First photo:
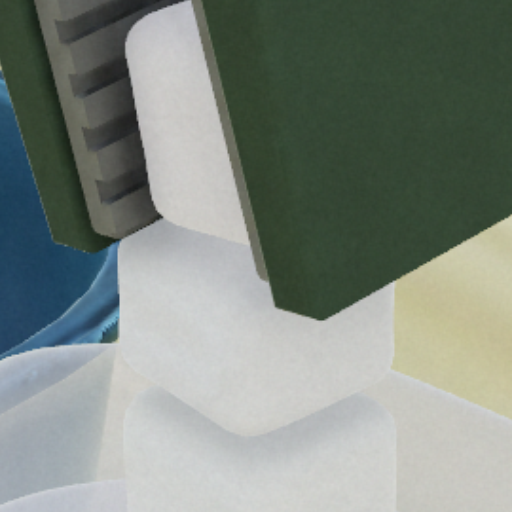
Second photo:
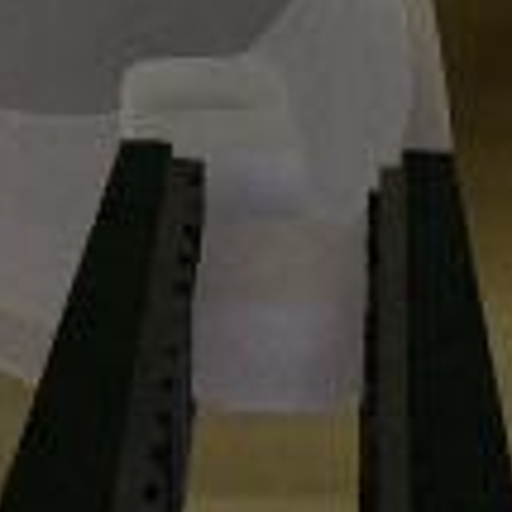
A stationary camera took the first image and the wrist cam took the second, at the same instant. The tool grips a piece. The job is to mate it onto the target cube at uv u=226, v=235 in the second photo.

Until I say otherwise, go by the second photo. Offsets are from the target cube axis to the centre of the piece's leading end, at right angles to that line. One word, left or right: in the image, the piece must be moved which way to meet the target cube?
left
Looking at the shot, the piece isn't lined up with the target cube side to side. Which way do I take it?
Left
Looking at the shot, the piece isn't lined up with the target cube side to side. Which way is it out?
Right
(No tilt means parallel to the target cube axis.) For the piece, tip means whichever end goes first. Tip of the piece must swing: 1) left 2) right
1
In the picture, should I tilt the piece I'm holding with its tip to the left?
Yes
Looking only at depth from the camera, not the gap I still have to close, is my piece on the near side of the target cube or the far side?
It's on the far side.
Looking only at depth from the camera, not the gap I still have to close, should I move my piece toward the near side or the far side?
Toward the near side.
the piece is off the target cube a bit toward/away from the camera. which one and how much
away, 4 mm
